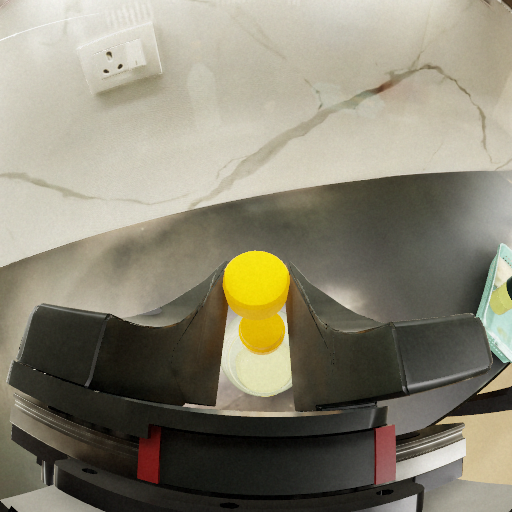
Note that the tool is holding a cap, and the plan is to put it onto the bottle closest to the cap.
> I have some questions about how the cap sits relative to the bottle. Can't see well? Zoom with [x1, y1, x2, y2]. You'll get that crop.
[190, 230, 310, 350]
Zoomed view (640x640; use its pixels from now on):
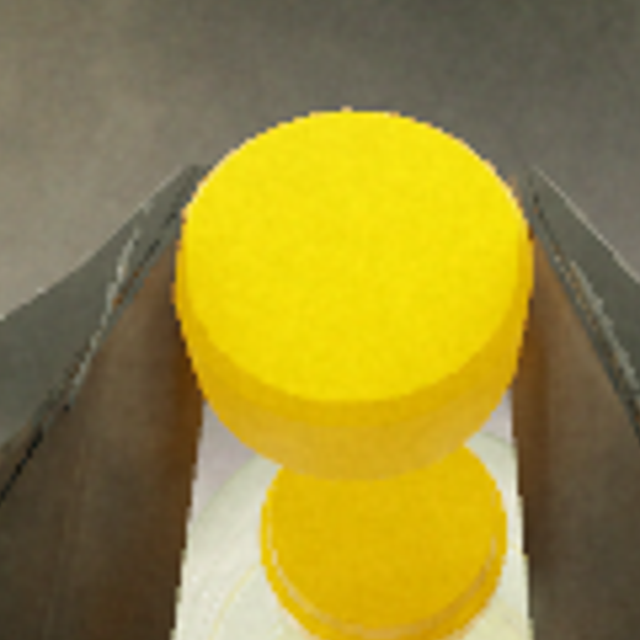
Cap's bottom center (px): (354, 328)
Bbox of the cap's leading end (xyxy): [190, 189, 519, 483]
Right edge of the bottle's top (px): (497, 507)
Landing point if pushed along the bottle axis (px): (363, 440)
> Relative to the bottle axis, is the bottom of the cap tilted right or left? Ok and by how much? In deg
Left, 1°
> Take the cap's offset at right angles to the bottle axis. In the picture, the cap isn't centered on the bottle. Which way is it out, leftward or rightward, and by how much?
Leftward, 1.6 mm
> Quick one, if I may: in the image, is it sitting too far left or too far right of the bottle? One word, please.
left
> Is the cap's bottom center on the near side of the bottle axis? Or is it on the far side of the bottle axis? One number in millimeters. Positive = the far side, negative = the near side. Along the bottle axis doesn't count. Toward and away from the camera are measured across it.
9.8
